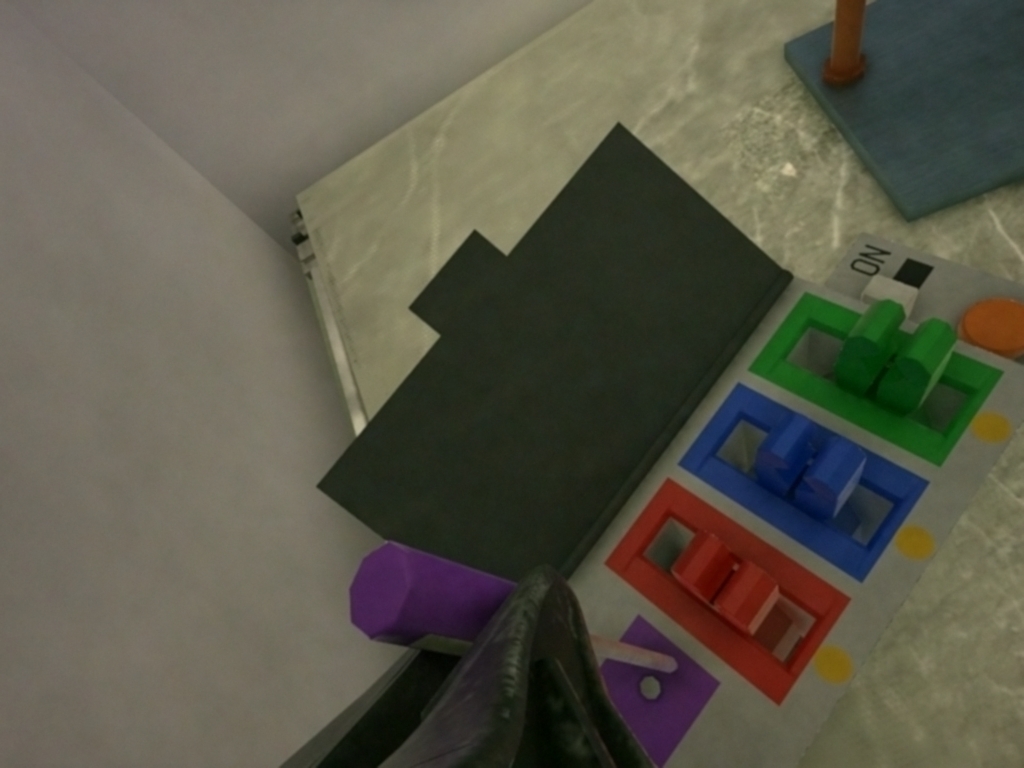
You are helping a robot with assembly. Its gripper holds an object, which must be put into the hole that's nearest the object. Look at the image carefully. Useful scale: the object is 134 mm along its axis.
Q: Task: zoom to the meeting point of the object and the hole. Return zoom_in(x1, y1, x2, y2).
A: zoom_in(610, 620, 740, 750)
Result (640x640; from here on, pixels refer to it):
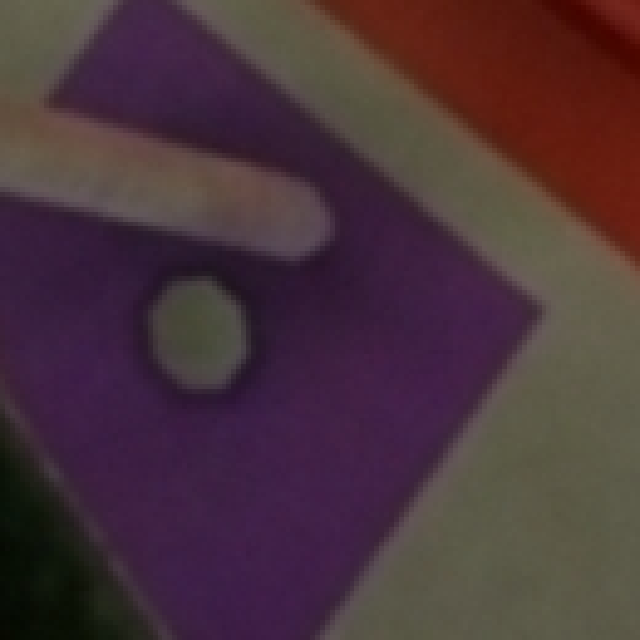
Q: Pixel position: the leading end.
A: (314, 224)
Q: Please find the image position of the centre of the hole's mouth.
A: (191, 334)
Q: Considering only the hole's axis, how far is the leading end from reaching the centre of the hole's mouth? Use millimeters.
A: Hard to tell when looking along the axis: about 0 to 10 mm. A side view would help.
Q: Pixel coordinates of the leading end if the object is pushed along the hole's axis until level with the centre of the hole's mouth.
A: (321, 226)
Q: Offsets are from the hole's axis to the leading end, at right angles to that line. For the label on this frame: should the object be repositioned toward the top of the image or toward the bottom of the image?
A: Bottom
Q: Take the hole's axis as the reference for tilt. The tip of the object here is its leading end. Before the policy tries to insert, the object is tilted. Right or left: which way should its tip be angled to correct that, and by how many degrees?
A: Left, 16 degrees
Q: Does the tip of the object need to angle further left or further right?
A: Further left
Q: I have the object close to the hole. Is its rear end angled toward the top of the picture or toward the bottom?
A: Top
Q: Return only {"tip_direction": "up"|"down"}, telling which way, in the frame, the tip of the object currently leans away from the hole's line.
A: {"tip_direction": "down"}
